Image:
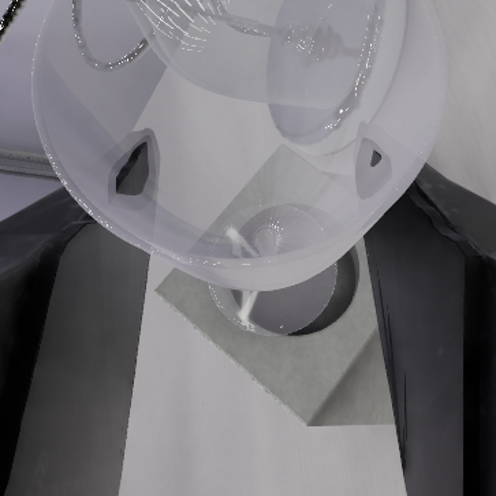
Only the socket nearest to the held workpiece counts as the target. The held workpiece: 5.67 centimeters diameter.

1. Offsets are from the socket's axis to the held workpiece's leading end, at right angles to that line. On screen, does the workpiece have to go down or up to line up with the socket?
Up
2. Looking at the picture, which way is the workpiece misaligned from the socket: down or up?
Down
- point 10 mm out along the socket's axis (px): (293, 261)
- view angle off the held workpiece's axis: 8 degrees
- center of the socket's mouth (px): (293, 266)
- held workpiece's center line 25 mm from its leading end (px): (269, 258)
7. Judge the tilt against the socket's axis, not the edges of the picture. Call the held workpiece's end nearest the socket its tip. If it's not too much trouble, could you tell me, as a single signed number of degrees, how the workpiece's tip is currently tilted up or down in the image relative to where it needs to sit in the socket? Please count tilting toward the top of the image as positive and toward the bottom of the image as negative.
+5°
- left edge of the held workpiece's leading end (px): (206, 267)
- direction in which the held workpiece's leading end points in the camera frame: [0.04, 0.35, 0.94]
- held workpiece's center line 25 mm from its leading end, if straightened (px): (269, 253)
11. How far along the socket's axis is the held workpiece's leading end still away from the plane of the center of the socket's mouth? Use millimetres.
Hard to tell from nearly end-on: probably 0 to 14 mm. A side view would help.
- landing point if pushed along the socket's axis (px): (271, 271)
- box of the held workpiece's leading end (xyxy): [206, 203, 336, 335]
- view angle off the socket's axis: 13 degrees
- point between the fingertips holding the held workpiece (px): (256, 123)
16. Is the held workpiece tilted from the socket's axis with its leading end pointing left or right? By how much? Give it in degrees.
0 degrees
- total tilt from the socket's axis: 5 degrees
